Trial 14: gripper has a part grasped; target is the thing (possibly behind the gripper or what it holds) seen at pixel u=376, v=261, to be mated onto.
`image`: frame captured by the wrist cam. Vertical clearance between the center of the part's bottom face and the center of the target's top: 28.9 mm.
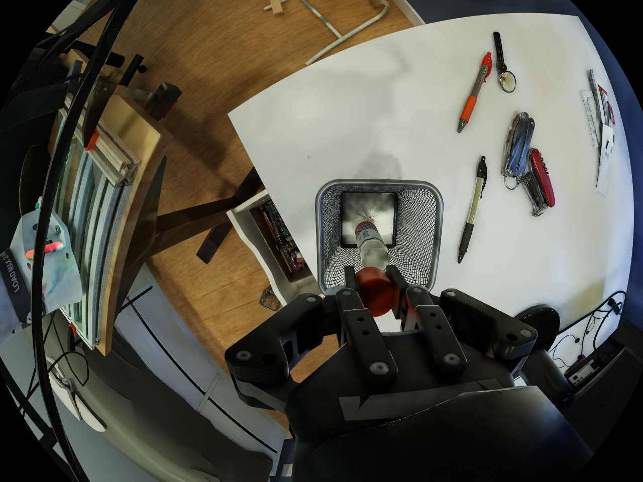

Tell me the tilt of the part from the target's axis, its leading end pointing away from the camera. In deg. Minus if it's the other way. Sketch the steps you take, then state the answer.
If it were straight, the part would be seen about 27° from end-on
It's seen about 24° from end-on
Its back end leans 27 - 24 = 3° nearer to the camera, so its leading end points further from the camera
=> +3

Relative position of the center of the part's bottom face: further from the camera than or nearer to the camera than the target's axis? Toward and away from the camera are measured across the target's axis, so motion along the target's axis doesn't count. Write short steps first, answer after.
Leading end at (369, 284), target at (376, 261)
Gap along the axis ≈ 28.9 mm
Pushed straight on, it lands at (366, 268)
Its miss has a component of 4.4 px further from the camera
Scale that way ≈ 1.13 px/mm
Offset = 4.4 / 1.13 = 3.9 mm
=> further

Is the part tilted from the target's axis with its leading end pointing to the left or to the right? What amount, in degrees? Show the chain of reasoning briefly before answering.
Leading end at (369, 284)
20 mm back along its center line: (374, 296)
If it were straight, that would be at (372, 298)
The difference has a component of 2.9 px to the right
At about 1.58 px/mm, that's 2.9 / 1.58 = 1.8 mm
Its back end leans asin(1.8 / 20) = 5° that way, so its leading end points to the left
=> 5 deg left

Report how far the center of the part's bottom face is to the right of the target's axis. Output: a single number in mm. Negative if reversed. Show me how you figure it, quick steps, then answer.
Leading end at (369, 284), target at (376, 261)
Gap along the axis ≈ 28.9 mm
Pushed straight on, it lands at (366, 268)
Its miss has a component of 11.2 px to the left
Scale that way ≈ 1.22 px/mm
Offset = 11.2 / 1.22 = 9.2 mm
=> -9.2
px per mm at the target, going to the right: 1.2
